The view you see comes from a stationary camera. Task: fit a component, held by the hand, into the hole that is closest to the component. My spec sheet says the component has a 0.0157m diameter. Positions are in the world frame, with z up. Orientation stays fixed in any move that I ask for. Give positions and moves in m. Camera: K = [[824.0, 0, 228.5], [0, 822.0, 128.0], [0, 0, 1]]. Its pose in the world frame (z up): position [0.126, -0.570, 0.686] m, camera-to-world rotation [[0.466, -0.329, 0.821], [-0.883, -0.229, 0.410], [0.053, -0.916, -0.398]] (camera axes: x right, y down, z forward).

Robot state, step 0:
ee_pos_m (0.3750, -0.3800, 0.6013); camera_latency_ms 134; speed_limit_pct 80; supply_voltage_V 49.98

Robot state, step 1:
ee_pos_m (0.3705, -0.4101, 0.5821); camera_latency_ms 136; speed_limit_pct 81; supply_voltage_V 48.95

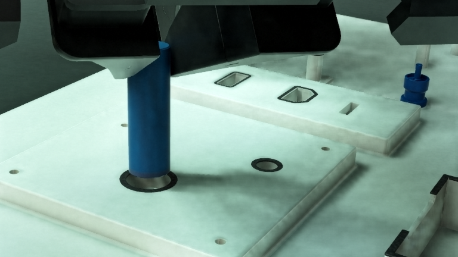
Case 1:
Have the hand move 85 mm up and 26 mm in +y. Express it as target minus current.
(0.0000, 0.0260, 0.0850)
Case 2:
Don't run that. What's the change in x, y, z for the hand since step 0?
(-0.0045, -0.0301, -0.0192)
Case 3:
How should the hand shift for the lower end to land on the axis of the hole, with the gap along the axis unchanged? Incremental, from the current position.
(-0.0001, 0.0003, 0.0000)
